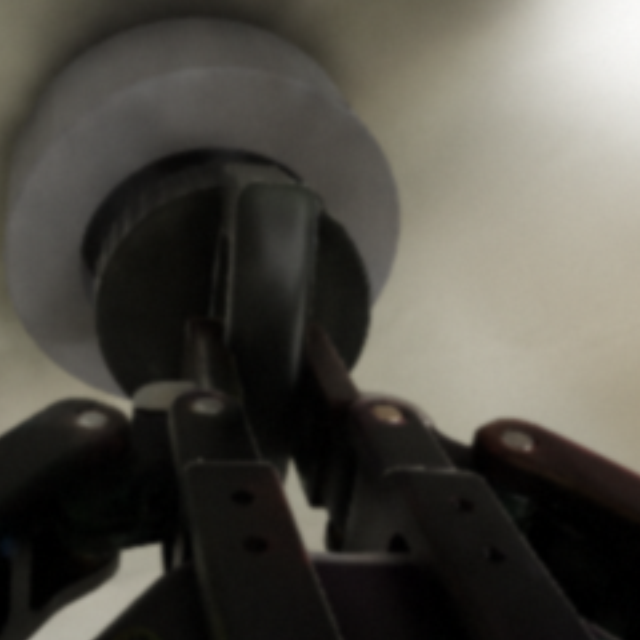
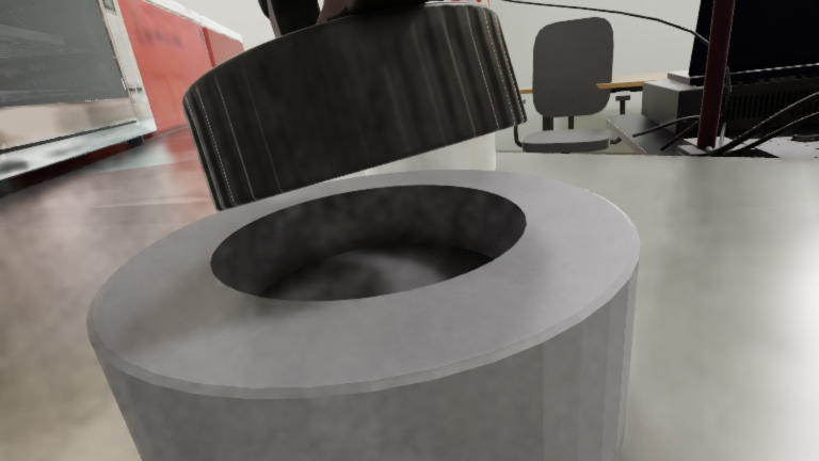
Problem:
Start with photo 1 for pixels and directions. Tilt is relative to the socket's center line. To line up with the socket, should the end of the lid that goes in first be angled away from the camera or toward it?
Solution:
toward

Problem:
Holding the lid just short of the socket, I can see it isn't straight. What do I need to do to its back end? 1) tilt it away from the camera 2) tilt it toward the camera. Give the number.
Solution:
1

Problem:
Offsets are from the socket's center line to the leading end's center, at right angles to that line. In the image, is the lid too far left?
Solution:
No

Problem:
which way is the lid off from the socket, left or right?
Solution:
right
